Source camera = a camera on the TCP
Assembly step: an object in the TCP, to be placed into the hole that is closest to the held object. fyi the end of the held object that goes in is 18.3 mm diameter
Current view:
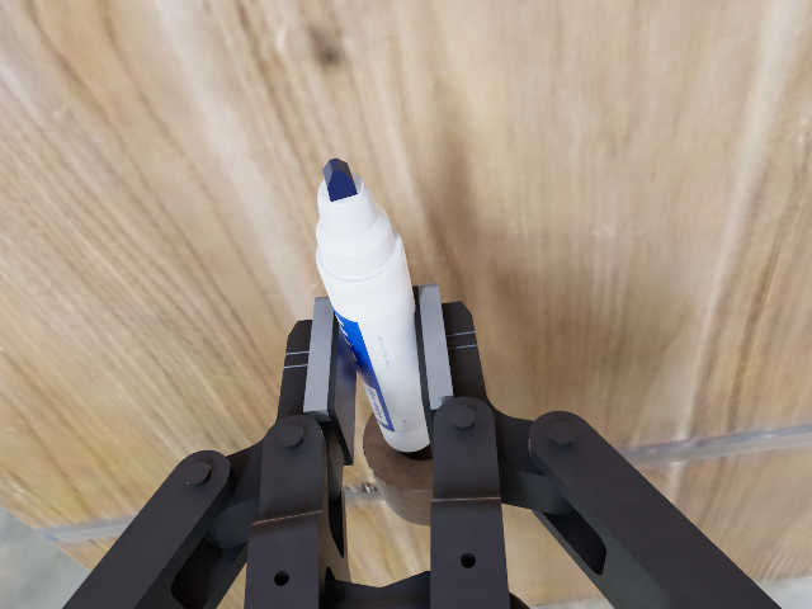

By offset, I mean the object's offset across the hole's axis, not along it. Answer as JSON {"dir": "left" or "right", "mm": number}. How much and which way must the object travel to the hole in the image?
{"dir": "right", "mm": 4}
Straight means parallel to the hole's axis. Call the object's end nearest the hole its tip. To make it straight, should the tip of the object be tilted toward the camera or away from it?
The tip should be tilted 11° toward the camera.
